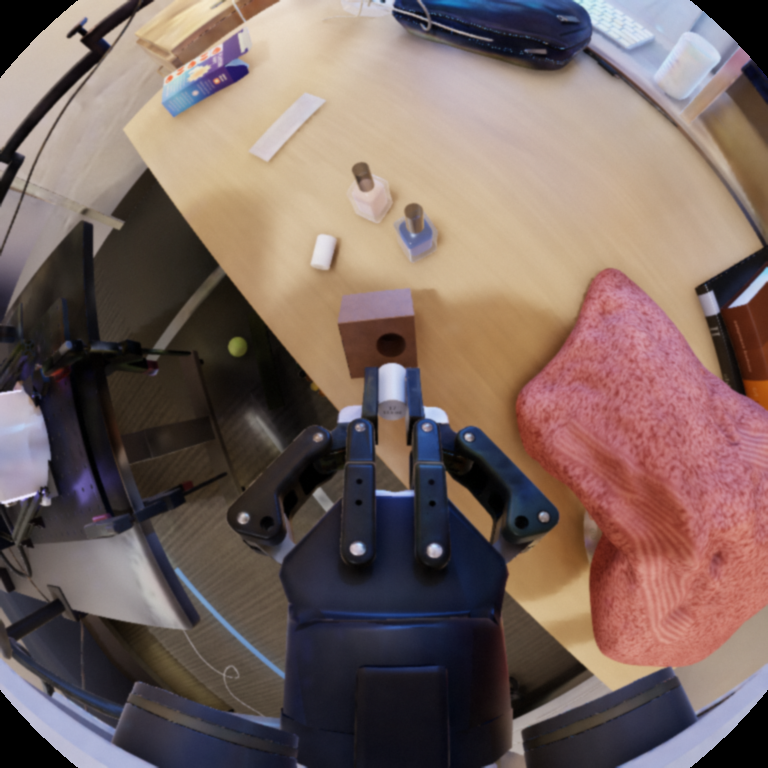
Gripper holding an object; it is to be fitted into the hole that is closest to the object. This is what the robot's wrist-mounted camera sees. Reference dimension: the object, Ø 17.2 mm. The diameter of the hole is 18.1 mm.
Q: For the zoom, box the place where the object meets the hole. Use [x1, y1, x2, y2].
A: [340, 320, 450, 430]
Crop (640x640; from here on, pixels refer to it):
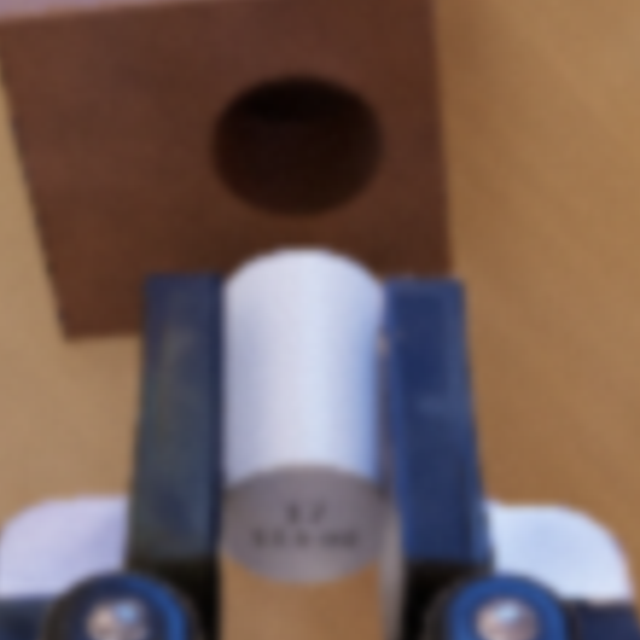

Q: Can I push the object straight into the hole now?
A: Not yet. Move the object 6.0 mm closer to the camera. Then slide it straight in.
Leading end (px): [301, 315]
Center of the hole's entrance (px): [297, 147]
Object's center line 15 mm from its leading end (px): [303, 426]
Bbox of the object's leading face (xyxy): [214, 250, 389, 378]
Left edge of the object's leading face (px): [214, 318]
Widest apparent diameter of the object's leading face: 175 px
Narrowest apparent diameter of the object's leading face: 127 px
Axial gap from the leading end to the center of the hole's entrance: 19.3 mm
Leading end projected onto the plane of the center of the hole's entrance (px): [297, 193]
